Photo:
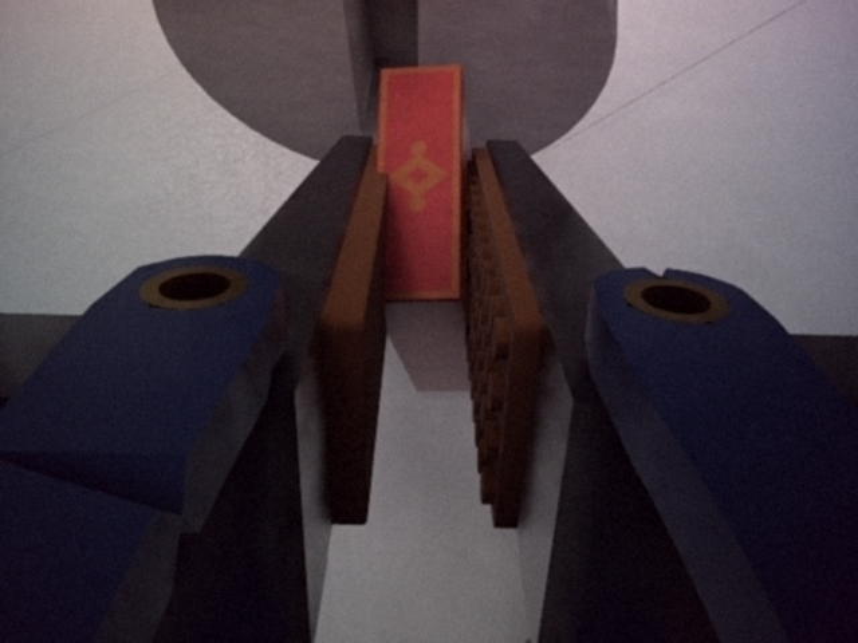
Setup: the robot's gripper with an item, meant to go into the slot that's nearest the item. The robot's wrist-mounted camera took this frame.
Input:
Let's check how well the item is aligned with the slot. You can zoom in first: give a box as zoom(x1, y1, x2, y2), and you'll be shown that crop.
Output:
zoom(220, 0, 750, 530)
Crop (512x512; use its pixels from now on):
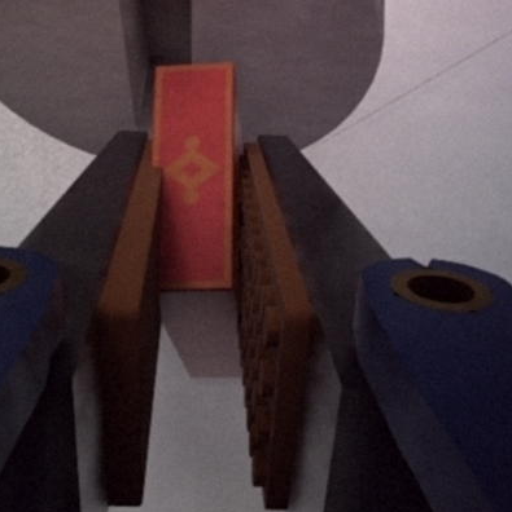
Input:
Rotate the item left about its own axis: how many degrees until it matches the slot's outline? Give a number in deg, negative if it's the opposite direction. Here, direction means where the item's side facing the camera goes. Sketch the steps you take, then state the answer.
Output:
Across its leading end, its midline runs from [178, 155] to [243, 152]
Matched to the slot, that would run from [178, 153] to [243, 154]
So it's rolled about 7° left
So: -7
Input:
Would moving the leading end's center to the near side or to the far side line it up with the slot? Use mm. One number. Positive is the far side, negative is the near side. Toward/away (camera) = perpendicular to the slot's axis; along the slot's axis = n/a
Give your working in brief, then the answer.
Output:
Leading end at [210, 154], slot at [158, 53]
Gap along the axis ≈ 20.6 mm
Pushed straight in, it lands at [223, 52]
Its miss has a component of 12.0 px to the near side
Scale that way ≈ 4.09 px/mm
Offset = 12.0 / 4.09 = 2.9 mm
So: 2.9
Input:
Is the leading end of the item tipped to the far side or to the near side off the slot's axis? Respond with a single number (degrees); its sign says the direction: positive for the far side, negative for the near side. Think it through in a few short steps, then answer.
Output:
If it were straight, the item would be seen about 56° from end-on
It's seen about 57° from end-on
Its back end leans 57 - 56 = 1° to the far side, so its leading end points to the near side
So: -1
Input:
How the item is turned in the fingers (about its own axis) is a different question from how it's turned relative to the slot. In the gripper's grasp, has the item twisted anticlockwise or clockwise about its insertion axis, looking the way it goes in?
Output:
Anticlockwise
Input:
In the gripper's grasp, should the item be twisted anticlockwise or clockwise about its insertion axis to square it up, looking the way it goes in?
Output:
Clockwise
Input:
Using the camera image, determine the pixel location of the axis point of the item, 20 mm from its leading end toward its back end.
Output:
[208, 269]
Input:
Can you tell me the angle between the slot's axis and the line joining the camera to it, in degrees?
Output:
49
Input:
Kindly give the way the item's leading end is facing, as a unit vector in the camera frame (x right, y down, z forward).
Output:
[0.02, -0.94, 0.33]
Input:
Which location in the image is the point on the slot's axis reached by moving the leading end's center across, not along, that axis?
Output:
[141, 153]
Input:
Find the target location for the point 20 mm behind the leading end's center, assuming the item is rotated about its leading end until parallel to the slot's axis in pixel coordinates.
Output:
[196, 266]
